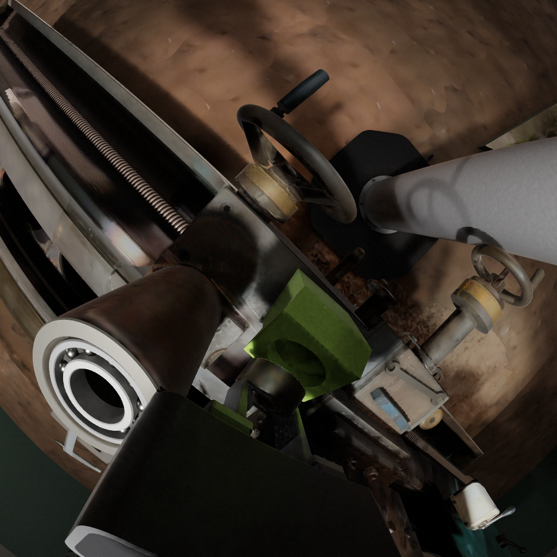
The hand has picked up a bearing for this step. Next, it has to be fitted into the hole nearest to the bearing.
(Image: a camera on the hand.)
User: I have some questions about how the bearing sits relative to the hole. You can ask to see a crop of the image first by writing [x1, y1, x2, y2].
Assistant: [220, 310, 360, 450]
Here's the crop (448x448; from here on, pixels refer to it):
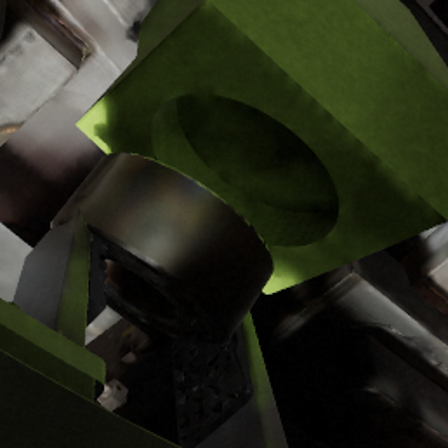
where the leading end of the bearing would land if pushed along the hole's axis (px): (229, 157)
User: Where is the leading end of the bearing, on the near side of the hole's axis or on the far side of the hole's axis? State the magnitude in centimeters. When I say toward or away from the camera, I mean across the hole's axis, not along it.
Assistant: near side, 0.36 cm
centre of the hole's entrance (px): (241, 175)
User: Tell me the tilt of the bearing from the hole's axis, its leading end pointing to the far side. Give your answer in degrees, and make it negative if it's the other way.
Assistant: -9.5
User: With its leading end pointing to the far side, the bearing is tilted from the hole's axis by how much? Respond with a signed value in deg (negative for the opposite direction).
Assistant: -9.5
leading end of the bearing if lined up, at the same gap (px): (198, 236)
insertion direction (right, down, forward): [0.51, -0.49, 0.71]
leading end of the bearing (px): (185, 218)
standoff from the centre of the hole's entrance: 2.22 cm
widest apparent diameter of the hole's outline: 211 px
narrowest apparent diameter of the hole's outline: 119 px
